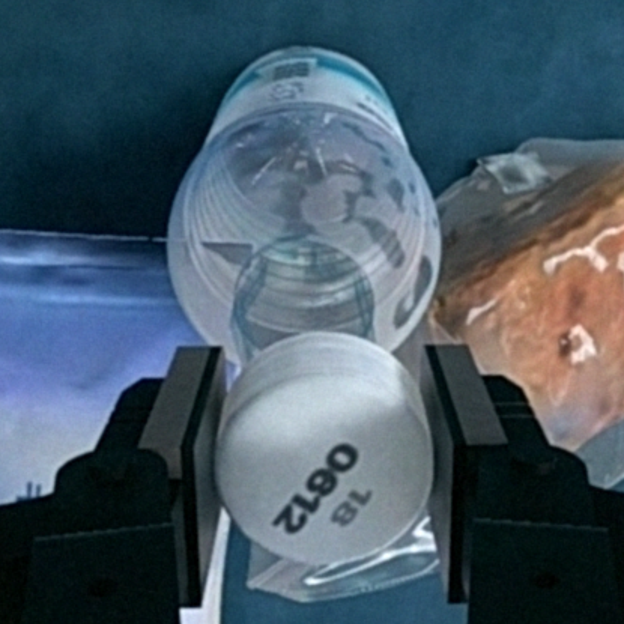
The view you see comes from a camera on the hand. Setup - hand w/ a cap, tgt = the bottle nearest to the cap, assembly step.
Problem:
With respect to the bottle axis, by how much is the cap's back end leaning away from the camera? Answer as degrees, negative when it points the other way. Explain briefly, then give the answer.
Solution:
Leading end at (323, 421)
10 mm back along its center line: (324, 454)
If it were straight, that would be at (324, 454)
The difference has a component of 0.7 px toward the camera
At about 6.13 px/mm, that's 0.7 / 6.13 = 0.1 mm
Its back end leans asin(0.1 / 10) = 1° that way, so its leading end points away from the camera
=> -1
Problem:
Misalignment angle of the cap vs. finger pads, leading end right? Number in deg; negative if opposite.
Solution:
0
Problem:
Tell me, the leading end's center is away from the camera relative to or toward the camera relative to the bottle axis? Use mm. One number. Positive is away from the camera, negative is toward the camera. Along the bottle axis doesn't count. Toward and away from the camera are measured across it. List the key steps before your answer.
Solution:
Leading end at (323, 421), bottle at (303, 335)
Gap along the axis ≈ 23.4 mm
Pushed straight on, it lands at (322, 356)
Its miss has a component of 21.1 px away from the camera
Scale that way ≈ 5.31 px/mm
Offset = 21.1 / 5.31 = 4.0 mm
=> 4.0
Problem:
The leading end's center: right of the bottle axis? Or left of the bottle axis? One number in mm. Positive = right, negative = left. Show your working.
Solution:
Leading end at (323, 421), bottle at (303, 335)
Gap along the axis ≈ 23.4 mm
Pushed straight on, it lands at (322, 356)
Its miss has a component of 18.9 px right
Scale that way ≈ 5.82 px/mm
Offset = 18.9 / 5.82 = 3.2 mm
=> 3.2
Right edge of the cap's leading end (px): (423, 420)
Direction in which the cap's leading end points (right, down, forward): [-0.05, -0.36, 0.93]
